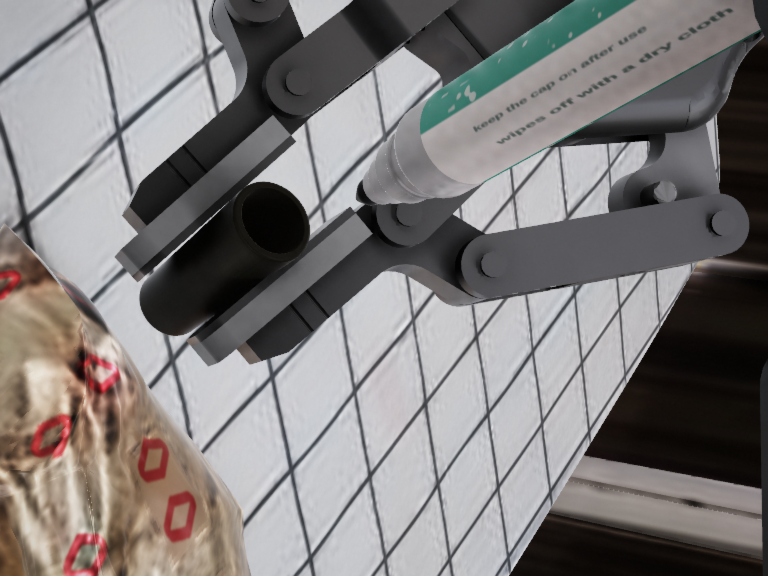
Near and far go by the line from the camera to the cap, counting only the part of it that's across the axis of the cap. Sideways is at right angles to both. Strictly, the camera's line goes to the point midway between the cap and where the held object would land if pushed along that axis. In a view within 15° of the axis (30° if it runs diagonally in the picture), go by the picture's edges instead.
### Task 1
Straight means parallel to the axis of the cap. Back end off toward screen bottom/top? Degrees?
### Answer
Toward screen bottom, 3.4°
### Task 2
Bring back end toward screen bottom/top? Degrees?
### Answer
Toward screen top, 3.4°
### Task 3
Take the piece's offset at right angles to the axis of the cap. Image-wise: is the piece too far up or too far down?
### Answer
Too far down
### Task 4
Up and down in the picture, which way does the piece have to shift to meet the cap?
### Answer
Up
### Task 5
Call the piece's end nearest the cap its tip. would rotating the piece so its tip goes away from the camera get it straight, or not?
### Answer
no
